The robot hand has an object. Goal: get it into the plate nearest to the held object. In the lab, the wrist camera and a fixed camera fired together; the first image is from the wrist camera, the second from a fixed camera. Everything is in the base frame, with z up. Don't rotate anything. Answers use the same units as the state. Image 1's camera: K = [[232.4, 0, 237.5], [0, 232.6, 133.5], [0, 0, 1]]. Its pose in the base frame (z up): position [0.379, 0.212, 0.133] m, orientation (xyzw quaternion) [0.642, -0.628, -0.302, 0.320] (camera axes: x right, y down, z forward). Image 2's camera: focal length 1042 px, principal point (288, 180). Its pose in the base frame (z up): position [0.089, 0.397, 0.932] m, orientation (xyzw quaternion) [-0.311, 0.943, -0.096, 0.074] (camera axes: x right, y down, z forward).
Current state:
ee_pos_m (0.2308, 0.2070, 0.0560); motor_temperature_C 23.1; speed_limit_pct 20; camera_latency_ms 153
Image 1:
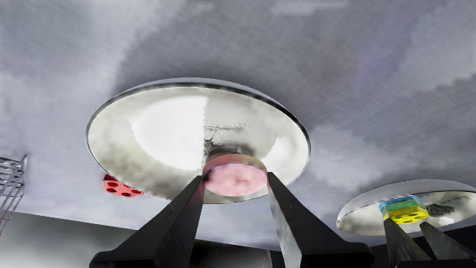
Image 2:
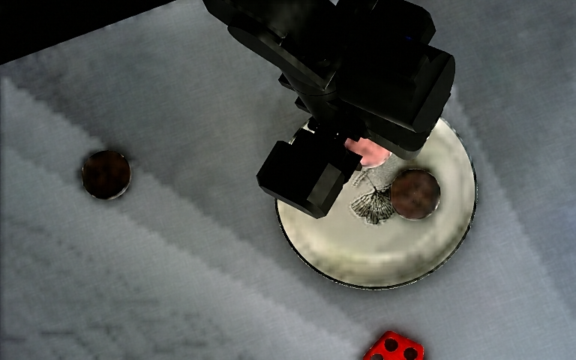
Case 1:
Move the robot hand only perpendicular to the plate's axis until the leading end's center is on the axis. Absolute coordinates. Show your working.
Now at (0.2308, 0.2070, 0.0560)
Move by (-0.0263, 0.0261, 0.0000)
x: 0.2308 - 0.0263 = 0.2045
y: 0.2070 + 0.0261 = 0.2331
z: 0.0560 + 0.0000 = 0.0560
Answer: (0.2045, 0.2331, 0.0560)

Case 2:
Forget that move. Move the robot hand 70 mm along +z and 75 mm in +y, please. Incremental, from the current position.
(0.0000, 0.0750, 0.0700)

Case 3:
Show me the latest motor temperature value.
23.1 C
